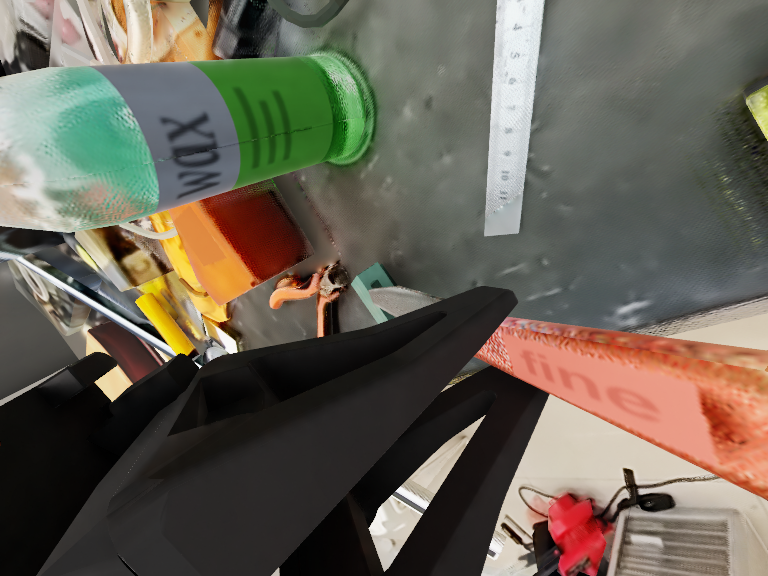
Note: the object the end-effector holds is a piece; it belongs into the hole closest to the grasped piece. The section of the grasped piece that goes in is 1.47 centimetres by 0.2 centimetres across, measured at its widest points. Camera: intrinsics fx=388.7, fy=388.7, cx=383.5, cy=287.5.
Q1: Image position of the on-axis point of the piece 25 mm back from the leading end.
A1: (386, 300)
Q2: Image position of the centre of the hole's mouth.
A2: (381, 294)
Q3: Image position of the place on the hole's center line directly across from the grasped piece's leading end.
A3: (383, 293)
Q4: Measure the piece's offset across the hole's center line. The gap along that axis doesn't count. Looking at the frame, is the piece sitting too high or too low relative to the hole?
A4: Too low
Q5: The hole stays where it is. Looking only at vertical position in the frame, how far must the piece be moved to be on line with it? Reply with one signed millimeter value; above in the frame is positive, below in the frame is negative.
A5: +2 mm
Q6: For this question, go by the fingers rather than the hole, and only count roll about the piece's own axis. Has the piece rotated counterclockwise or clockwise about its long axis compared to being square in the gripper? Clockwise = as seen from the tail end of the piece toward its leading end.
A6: Clockwise
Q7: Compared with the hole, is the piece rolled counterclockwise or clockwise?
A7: Clockwise
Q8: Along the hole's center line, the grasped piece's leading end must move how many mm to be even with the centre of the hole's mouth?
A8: Hard to tell from nearly end-on: about 0 to 12 mm. A side view would help.
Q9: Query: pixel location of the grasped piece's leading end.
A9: (371, 296)
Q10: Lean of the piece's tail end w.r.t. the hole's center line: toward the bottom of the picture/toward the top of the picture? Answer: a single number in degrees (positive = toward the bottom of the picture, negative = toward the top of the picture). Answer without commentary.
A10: 10
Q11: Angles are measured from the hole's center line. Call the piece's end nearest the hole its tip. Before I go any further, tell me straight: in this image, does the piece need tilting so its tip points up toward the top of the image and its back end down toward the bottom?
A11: No
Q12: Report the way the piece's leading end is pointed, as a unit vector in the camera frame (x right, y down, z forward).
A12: [-0.31, -0.06, 0.95]
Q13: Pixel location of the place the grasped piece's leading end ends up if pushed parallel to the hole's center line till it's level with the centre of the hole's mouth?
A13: (370, 297)
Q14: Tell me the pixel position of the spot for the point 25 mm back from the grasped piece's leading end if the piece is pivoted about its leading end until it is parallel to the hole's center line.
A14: (379, 291)
